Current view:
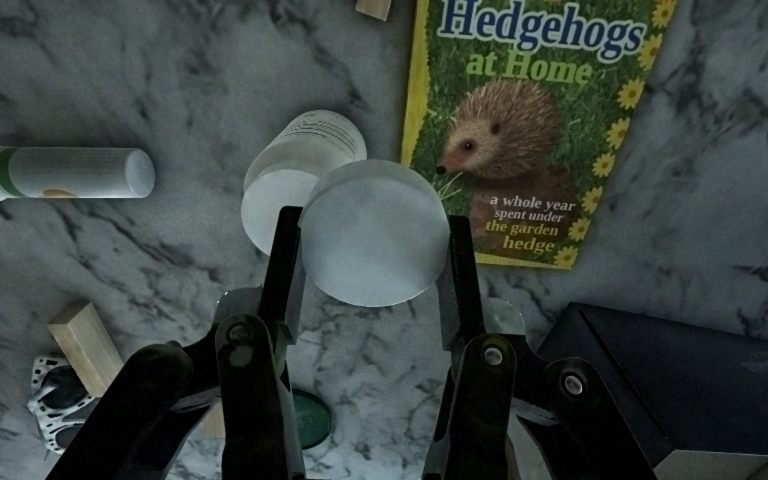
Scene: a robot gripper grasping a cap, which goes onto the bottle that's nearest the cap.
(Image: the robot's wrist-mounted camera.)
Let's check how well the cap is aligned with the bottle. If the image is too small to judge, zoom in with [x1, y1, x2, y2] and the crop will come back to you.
[190, 20, 610, 440]
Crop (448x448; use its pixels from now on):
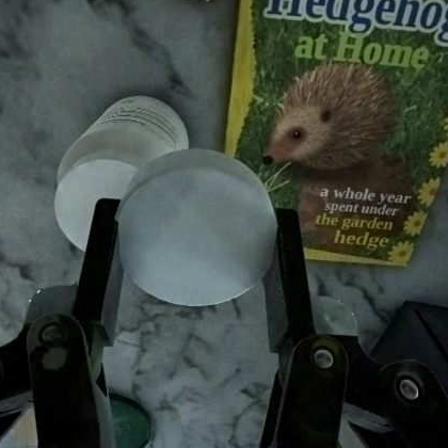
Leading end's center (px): (196, 221)
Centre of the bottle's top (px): (111, 213)
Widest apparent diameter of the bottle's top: 115 px
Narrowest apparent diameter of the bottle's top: 97 px
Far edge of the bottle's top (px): (101, 259)
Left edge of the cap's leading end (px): (120, 202)
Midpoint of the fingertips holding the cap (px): (196, 215)
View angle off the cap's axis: 30°
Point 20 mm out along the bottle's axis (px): (98, 240)
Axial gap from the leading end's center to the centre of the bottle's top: 22 mm
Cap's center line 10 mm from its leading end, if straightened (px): (195, 237)
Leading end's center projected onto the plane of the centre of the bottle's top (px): (196, 193)
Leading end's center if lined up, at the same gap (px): (97, 243)

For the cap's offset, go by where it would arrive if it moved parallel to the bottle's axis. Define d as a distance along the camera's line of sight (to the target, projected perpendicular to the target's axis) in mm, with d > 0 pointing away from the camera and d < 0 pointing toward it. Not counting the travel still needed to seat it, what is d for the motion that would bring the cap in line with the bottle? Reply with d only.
16

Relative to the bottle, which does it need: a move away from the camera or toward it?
away

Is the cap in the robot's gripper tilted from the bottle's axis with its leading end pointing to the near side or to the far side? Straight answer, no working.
Near side

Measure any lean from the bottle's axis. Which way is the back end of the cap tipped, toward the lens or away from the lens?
Away from the lens
